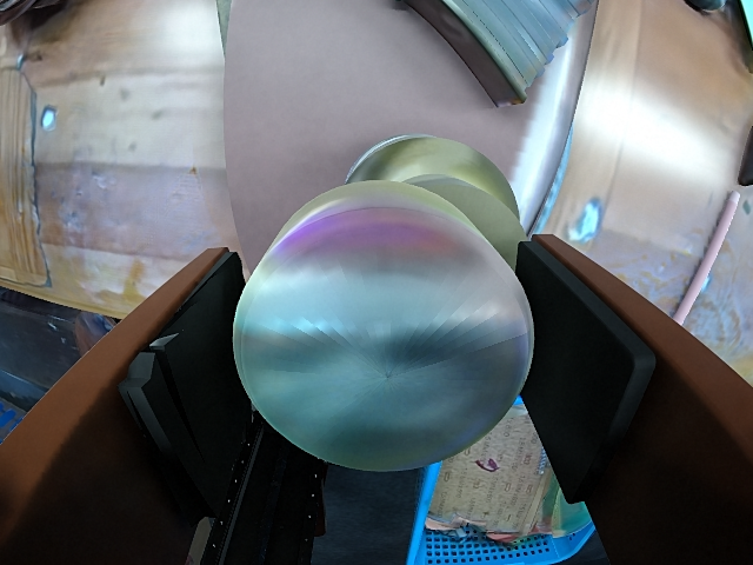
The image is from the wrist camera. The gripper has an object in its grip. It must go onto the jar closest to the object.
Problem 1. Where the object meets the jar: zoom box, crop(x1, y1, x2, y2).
crop(200, 70, 670, 540)
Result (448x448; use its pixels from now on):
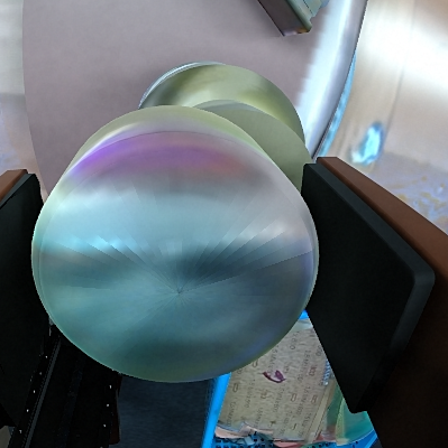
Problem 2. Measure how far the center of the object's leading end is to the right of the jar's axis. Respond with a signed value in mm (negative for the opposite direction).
-15.4
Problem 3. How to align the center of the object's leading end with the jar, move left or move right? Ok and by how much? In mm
Right, 15.4 mm
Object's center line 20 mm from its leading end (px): (176, 283)
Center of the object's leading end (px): (172, 224)
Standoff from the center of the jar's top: 10.2 mm
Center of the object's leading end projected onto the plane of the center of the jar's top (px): (172, 205)
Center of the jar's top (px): (237, 190)
